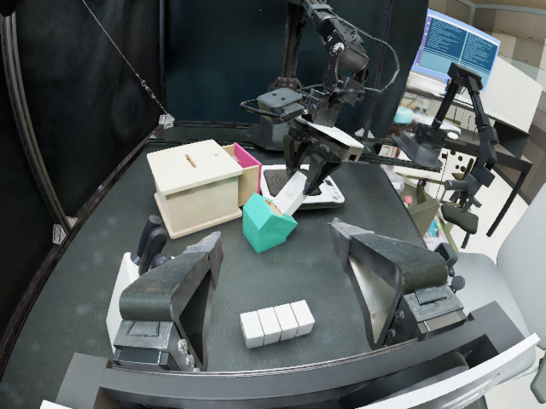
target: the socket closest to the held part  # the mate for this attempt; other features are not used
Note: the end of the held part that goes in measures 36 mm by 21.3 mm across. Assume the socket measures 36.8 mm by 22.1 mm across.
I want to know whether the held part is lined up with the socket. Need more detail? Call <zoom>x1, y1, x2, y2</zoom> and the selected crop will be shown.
<zoom>240, 140, 340, 240</zoom>
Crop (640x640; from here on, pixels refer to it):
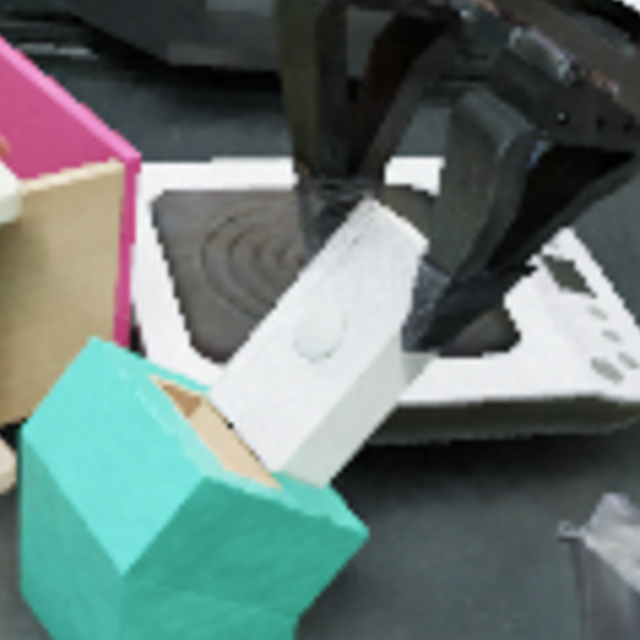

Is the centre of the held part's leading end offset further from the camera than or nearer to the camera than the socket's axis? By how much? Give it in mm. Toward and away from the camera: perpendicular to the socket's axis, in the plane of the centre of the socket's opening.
Can't tell exactly from this view: probably between 1.0 mm further and 25.0 mm further. A closer look or another angle would help.

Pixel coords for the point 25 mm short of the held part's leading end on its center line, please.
(319, 374)

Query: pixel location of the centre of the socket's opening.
(215, 431)

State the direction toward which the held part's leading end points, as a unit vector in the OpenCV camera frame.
[-0.62, 0.75, 0.25]

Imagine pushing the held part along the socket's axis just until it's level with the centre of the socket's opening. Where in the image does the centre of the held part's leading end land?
(258, 446)

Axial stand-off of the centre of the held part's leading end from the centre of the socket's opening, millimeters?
1.5 mm

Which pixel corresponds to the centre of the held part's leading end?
(261, 442)

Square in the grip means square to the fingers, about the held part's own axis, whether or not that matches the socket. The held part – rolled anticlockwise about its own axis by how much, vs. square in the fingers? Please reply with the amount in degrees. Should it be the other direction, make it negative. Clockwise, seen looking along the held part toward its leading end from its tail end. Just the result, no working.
0

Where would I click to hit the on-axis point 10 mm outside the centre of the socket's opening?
(238, 402)
